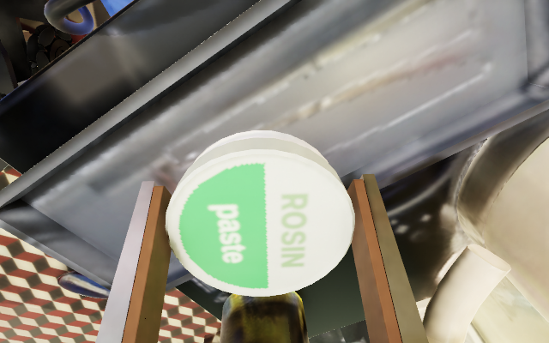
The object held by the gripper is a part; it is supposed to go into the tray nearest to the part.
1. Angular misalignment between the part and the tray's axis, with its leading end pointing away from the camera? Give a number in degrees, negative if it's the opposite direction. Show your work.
If it were straight, the part would be seen about 40° from end-on
It's seen about 35° from end-on
Its rear end leans 40 - 35 = 5° toward the camera, so its leading end points away from the camera
Answer: +5

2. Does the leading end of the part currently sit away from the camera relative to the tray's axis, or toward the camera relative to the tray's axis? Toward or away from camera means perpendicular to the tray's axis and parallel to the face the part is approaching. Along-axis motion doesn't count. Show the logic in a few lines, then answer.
Leading end at (261, 203), tray at (259, 156)
Gap along the axis ≈ 23.1 mm
Pushed straight in, it lands at (260, 170)
Its miss has a component of 13.7 px away from the camera
Scale that way ≈ 1.92 px/mm
Offset = 13.7 / 1.92 = 7.1 mm
Answer: away

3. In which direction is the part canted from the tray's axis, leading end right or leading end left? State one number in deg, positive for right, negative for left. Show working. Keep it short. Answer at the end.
Leading end at (261, 203)
10 mm back along its center line: (261, 220)
If it were straight, that would be at (262, 221)
The difference has a component of 0.7 px left
At about 2.88 px/mm, that's 0.7 / 2.88 = 0.2 mm
Its rear end leans asin(0.2 / 10) = 1° that way, so its leading end points right
Answer: +1
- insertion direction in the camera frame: [-0.07, -0.55, 0.83]
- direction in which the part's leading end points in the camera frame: [-0.04, -0.48, 0.88]
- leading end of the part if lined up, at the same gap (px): (261, 188)
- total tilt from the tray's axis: 5 degrees
